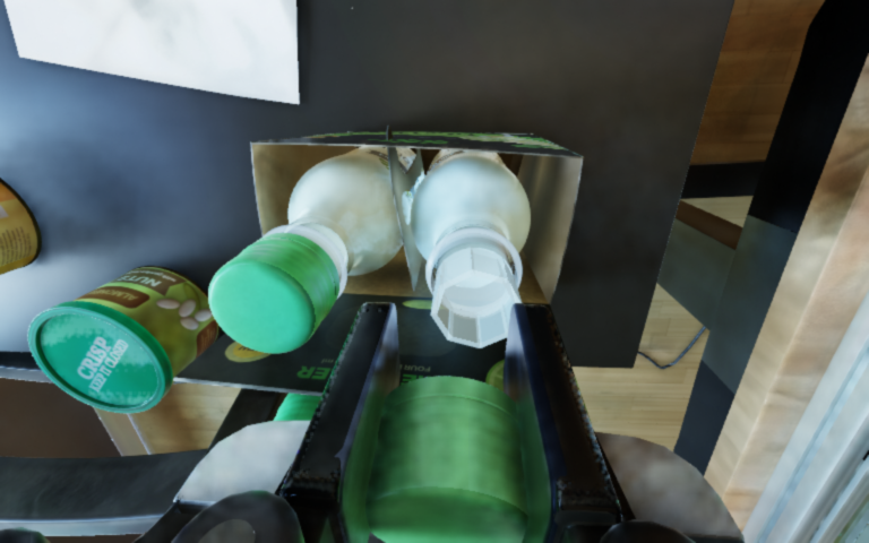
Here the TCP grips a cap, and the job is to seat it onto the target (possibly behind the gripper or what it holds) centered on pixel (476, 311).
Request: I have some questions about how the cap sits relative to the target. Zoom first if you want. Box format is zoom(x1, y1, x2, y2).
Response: zoom(220, 183, 580, 543)
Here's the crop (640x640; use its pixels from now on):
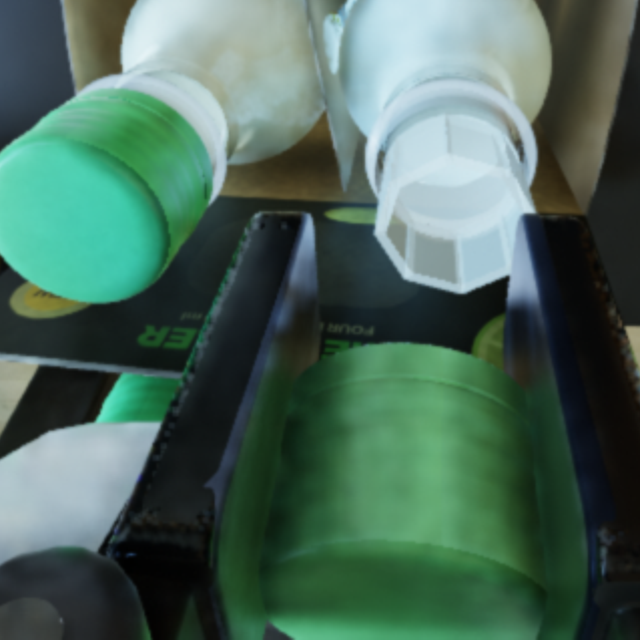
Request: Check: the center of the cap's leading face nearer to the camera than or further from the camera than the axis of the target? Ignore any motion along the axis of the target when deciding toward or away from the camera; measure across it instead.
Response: Further
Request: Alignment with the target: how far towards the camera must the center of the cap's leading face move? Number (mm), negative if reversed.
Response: 9.8
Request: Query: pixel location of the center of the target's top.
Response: (455, 228)
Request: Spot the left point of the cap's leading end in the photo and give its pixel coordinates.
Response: (285, 417)
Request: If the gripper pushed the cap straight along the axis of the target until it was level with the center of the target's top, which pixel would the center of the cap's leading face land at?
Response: (412, 290)
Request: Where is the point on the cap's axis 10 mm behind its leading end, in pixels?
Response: (404, 523)
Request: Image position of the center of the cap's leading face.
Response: (408, 421)
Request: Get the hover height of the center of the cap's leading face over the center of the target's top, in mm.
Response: 21.9
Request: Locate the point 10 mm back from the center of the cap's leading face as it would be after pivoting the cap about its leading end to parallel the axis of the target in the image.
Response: (405, 511)
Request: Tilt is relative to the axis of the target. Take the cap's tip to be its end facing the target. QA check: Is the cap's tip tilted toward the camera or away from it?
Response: The tip is tilted 10.7° toward the camera.
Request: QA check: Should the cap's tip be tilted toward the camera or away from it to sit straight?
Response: The tip should be tilted 10.7° away from the camera.
